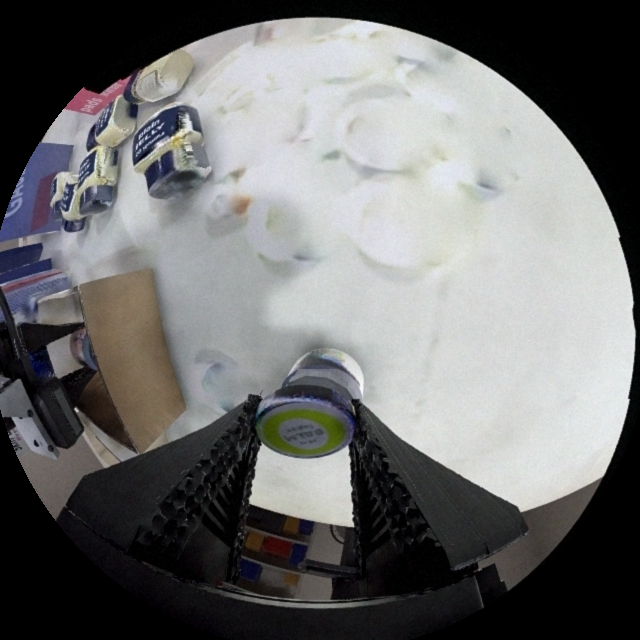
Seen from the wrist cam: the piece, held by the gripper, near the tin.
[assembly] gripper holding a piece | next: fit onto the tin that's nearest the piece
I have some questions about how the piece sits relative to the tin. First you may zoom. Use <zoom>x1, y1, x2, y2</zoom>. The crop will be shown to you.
<zoom>200, 340, 360, 500</zoom>
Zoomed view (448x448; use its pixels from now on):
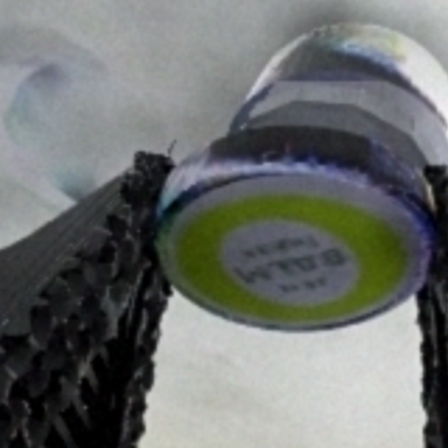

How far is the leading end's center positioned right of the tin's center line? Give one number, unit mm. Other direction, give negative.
-3.2

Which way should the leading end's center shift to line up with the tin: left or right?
right

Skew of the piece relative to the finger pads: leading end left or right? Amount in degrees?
0°

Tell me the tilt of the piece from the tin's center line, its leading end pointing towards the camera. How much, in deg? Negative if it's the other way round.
+4

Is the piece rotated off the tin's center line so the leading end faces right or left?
left
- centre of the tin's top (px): (328, 193)
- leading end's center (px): (294, 227)
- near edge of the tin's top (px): (359, 106)
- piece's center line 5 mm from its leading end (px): (292, 253)
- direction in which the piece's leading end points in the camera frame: [0.00, -0.42, 0.91]
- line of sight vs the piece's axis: 50°
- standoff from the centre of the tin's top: 10.4 mm
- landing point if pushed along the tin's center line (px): (310, 184)
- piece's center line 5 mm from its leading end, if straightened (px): (286, 250)
